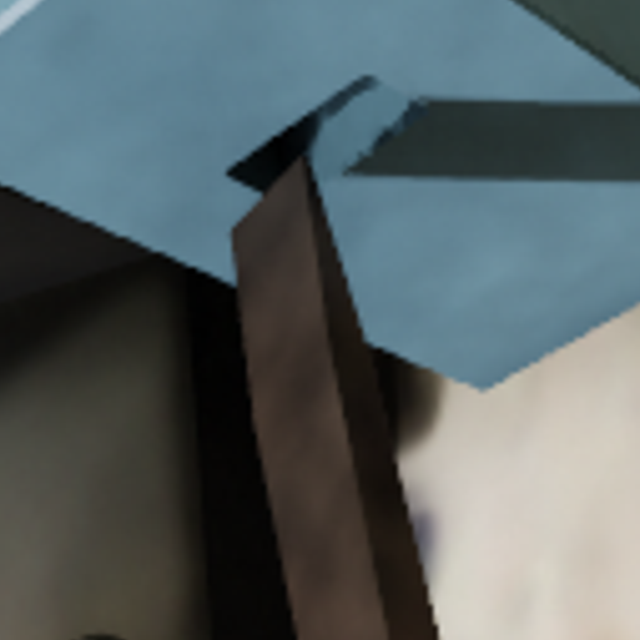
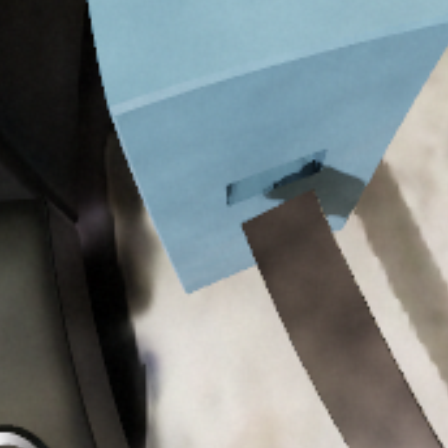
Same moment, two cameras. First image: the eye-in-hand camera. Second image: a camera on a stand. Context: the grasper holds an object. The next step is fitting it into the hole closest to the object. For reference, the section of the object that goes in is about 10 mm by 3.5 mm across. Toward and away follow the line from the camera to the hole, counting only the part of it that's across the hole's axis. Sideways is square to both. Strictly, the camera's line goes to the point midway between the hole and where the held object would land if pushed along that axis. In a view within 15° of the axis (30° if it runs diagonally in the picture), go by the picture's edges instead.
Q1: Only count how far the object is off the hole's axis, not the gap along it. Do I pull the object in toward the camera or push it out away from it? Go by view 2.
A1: Push it out away from the camera, 5.7 mm.
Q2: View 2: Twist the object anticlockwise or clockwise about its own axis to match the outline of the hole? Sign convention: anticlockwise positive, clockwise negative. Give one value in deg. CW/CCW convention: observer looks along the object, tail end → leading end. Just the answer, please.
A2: -16.0
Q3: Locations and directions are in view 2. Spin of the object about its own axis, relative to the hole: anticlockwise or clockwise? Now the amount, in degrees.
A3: Anticlockwise, 16.0°
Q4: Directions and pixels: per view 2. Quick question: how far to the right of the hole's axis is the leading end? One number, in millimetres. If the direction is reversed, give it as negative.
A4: -1.3
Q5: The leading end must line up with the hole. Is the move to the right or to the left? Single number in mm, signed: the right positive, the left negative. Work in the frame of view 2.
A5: 1.3
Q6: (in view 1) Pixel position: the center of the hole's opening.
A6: [326, 142]
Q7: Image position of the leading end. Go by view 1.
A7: [268, 194]
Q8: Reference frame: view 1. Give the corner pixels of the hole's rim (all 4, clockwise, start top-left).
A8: [221, 173], [366, 72], [432, 111], [289, 207]
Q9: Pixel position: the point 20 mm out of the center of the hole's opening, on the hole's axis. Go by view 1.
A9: [382, 373]
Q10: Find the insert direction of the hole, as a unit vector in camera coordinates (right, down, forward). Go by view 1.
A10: [-0.20, -0.89, 0.41]
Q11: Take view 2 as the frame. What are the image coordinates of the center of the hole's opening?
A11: [276, 178]
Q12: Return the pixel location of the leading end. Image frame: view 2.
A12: [276, 206]
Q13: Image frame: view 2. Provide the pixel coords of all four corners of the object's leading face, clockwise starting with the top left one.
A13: [240, 223], [313, 188], [313, 190], [241, 224]
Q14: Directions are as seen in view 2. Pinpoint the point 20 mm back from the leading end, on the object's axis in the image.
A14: [349, 361]
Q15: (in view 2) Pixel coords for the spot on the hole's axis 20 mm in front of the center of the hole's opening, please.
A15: [340, 317]
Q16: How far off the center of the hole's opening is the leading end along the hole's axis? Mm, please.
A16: 5.3 mm
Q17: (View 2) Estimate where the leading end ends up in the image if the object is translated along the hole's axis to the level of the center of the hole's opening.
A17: [260, 167]
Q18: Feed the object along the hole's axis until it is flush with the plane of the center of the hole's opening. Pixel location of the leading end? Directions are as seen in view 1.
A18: [254, 134]
